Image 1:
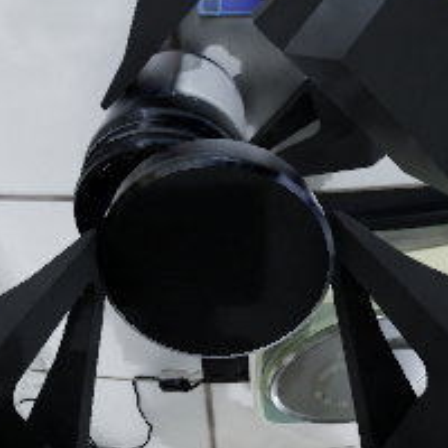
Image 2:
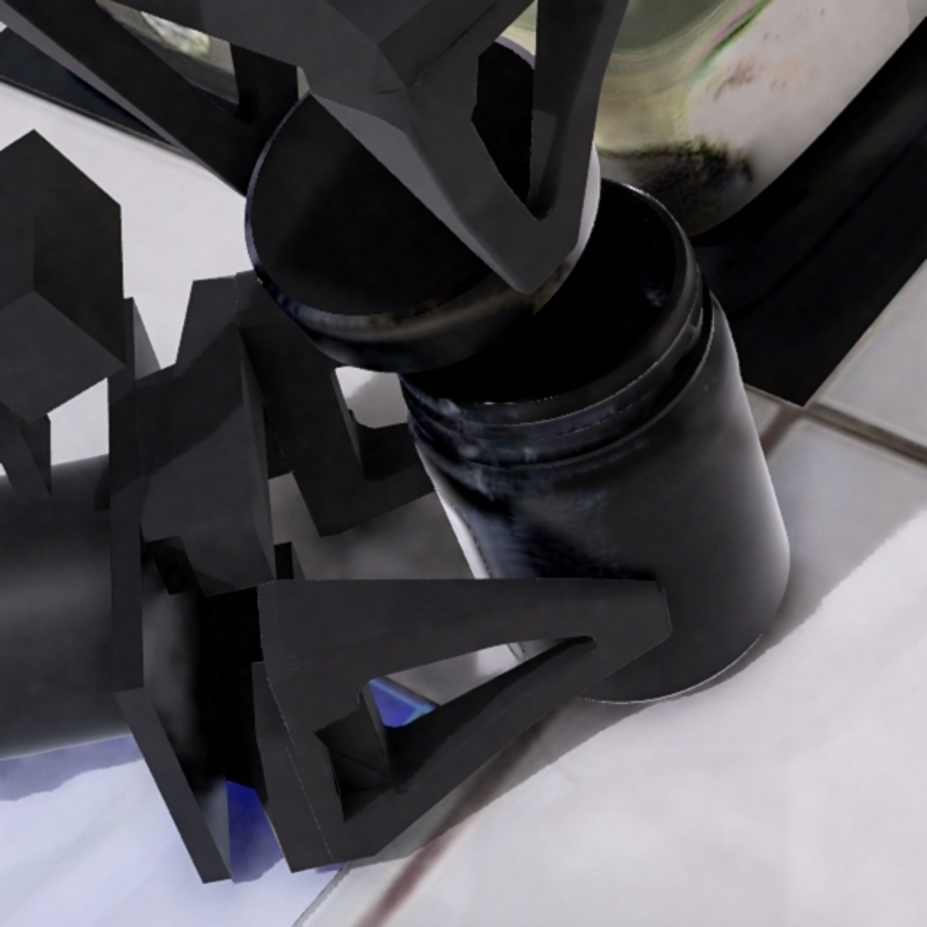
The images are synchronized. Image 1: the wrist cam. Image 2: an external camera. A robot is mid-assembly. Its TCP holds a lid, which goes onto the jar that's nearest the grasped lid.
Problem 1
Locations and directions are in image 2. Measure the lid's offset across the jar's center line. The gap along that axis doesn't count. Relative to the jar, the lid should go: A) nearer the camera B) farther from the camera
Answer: A
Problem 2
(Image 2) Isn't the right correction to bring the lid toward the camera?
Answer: Yes
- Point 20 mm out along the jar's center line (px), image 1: (151, 270)
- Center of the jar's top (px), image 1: (159, 226)
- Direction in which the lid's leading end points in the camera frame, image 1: [0.00, -0.24, 0.97]
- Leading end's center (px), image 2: (438, 221)
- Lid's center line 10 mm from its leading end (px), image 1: (215, 260)
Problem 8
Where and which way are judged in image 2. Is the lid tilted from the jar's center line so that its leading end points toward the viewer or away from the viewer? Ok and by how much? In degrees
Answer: 7° away
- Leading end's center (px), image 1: (215, 243)
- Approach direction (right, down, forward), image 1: [0.00, -0.44, 0.90]
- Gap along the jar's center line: 10.8 mm
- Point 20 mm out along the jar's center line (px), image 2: (506, 208)
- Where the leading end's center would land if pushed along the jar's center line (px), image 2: (453, 261)
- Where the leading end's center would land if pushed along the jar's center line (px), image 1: (215, 220)
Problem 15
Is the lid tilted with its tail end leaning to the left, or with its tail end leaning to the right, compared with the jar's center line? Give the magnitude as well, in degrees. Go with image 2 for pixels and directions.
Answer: 10° left
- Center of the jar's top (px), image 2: (534, 284)
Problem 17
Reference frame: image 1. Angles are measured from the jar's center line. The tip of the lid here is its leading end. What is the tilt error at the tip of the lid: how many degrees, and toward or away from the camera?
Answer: 12° away from the camera
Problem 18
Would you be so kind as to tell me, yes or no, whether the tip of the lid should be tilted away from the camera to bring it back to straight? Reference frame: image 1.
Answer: No
